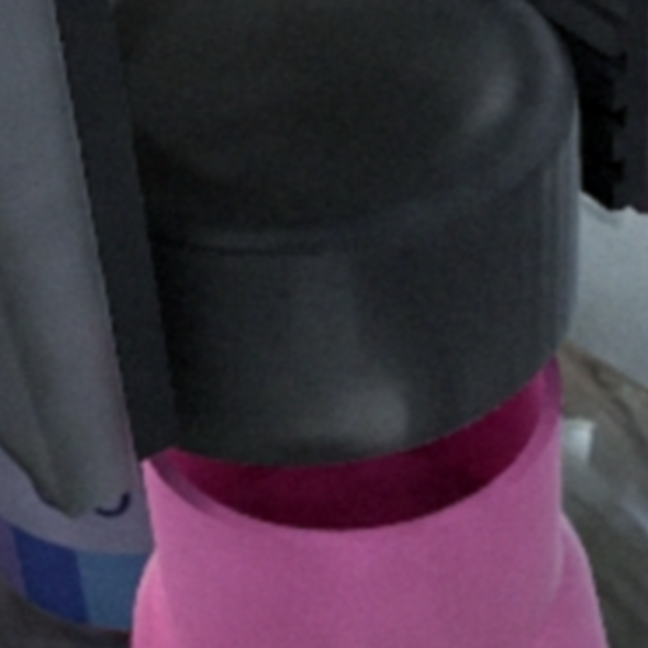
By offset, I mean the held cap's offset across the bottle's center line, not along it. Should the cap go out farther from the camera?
No

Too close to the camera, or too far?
Too far.

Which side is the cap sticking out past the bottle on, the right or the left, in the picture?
left

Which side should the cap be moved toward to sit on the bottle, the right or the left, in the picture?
right

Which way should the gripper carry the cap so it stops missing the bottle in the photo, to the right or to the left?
It should carry it to the right.
